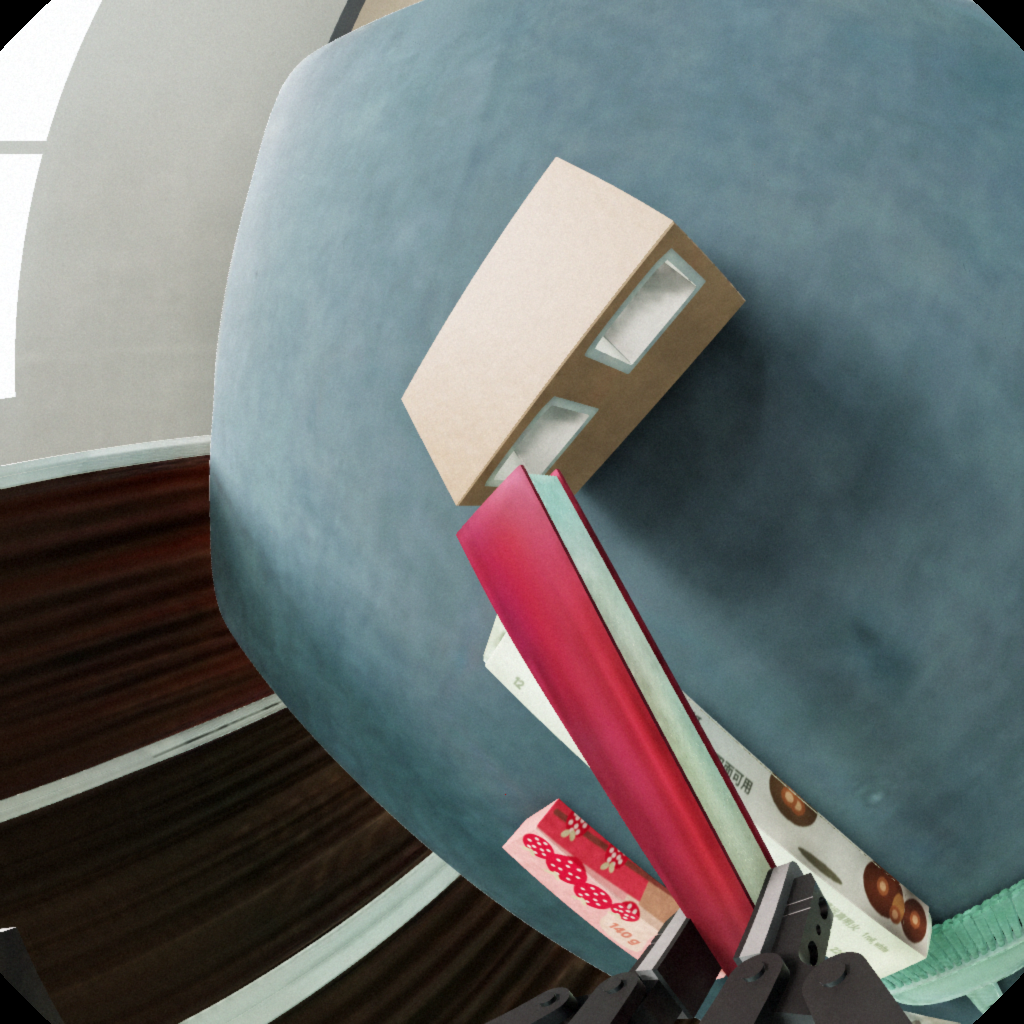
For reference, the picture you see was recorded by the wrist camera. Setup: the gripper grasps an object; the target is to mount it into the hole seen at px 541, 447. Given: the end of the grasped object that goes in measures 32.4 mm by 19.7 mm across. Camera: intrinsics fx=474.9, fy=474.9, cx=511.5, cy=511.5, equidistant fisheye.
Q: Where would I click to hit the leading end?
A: [506, 501]

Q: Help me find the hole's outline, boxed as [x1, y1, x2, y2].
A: [491, 404, 590, 482]

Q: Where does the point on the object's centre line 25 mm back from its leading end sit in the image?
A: [547, 571]

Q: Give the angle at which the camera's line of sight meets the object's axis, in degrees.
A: 65

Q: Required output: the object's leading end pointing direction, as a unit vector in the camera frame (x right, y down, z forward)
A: [-0.47, -0.79, 0.40]

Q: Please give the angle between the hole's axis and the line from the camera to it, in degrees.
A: 58

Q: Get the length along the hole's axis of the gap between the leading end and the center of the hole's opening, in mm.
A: 18.6

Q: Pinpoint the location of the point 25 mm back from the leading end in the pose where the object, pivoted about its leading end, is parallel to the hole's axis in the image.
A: [546, 569]

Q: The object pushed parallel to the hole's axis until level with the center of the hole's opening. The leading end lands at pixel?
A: [480, 457]

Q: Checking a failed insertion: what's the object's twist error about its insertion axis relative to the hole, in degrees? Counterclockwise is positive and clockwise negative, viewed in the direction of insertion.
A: -3°

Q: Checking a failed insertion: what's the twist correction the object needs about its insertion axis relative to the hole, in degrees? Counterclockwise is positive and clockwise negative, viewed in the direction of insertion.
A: 3°

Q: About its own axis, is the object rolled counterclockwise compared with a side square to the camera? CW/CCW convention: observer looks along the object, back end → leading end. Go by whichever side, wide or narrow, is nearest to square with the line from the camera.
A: yes

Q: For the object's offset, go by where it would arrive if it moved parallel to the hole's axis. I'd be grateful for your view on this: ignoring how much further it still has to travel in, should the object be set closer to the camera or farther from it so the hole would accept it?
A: farther

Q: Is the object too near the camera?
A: Yes

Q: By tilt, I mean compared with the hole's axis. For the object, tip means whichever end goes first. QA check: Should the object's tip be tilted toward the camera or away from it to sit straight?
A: The tip should be tilted 3° away from the camera.

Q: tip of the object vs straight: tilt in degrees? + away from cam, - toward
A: -3°

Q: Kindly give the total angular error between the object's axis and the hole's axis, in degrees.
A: 3
